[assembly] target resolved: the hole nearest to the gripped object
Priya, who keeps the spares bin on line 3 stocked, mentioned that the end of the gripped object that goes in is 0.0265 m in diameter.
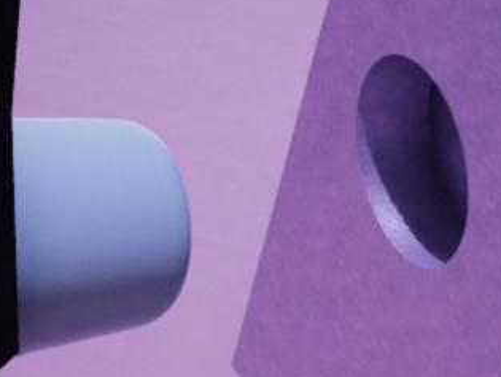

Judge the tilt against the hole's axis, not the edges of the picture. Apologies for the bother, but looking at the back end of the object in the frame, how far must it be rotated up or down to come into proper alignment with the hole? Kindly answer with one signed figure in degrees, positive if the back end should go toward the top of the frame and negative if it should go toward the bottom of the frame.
-5°

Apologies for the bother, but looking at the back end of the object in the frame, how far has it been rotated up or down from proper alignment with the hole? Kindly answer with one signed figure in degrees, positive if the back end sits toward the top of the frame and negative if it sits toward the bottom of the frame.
+5°

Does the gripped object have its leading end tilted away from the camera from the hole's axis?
Yes

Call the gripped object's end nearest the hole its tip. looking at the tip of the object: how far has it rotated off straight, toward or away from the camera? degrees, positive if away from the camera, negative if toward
+8°

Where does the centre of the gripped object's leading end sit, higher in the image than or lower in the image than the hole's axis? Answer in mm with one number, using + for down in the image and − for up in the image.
0
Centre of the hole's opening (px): [410, 161]
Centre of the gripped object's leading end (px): [142, 221]
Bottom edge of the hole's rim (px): [434, 268]
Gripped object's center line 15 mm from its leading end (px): [32, 233]
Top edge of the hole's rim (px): [387, 55]
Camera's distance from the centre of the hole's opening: 41.1 cm
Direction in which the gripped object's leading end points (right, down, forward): [0.80, -0.09, 0.59]
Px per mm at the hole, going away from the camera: 3.8
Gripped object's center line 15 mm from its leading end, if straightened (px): [27, 246]
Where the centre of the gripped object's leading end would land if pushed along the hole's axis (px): [412, 162]
